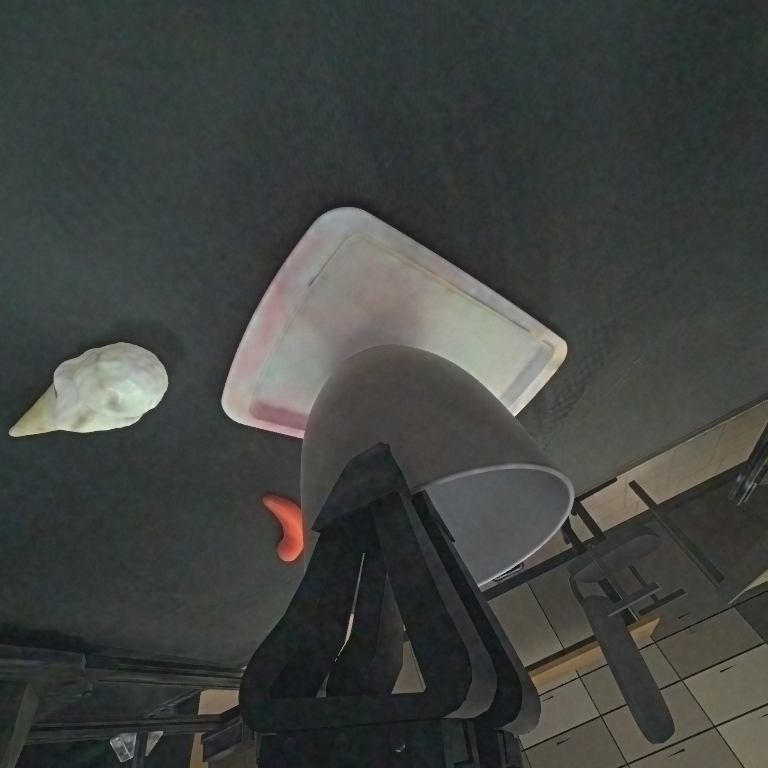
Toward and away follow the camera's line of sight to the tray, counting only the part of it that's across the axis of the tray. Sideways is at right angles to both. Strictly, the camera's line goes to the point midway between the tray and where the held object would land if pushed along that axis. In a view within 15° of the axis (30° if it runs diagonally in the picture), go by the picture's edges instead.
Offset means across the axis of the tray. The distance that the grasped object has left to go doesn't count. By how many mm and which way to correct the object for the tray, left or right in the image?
24.7 mm right
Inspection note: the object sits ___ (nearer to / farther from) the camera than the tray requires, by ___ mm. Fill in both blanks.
Nearer to, 9.9 mm
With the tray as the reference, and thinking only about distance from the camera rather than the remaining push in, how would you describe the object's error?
Closer to the camera than the target
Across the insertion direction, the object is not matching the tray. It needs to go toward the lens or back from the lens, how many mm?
Back from the lens, 9.9 mm.
